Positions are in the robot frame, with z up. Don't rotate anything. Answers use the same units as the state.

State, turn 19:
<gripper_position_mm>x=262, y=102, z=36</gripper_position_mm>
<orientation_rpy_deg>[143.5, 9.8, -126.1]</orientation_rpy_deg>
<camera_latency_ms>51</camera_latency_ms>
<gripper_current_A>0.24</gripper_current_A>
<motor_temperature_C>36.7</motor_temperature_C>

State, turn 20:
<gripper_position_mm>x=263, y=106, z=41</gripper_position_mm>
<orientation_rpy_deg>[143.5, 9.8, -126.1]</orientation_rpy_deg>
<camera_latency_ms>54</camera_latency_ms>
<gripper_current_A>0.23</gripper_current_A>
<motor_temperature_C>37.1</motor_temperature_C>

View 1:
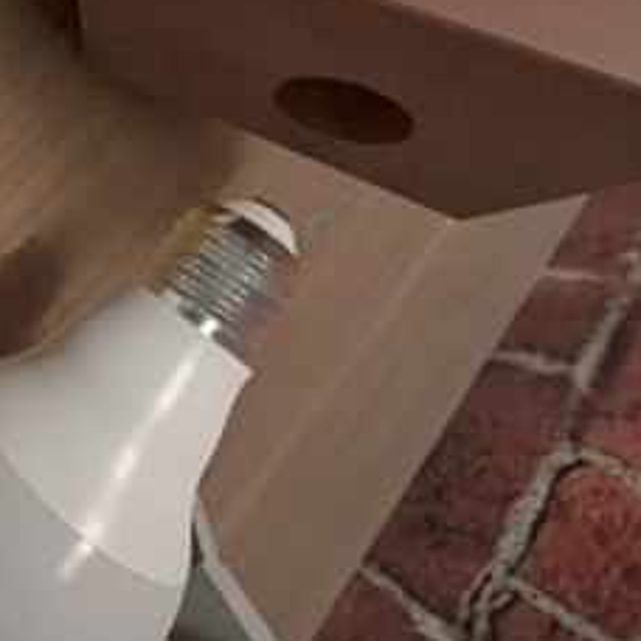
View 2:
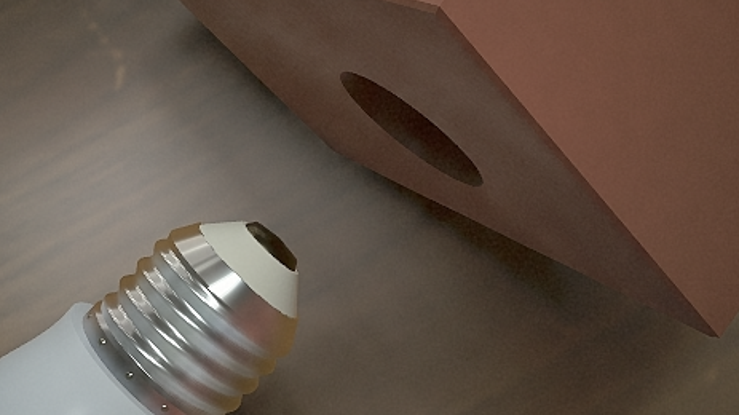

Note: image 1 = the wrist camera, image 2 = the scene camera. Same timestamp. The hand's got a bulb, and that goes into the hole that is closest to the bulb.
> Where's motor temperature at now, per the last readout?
37.1 C
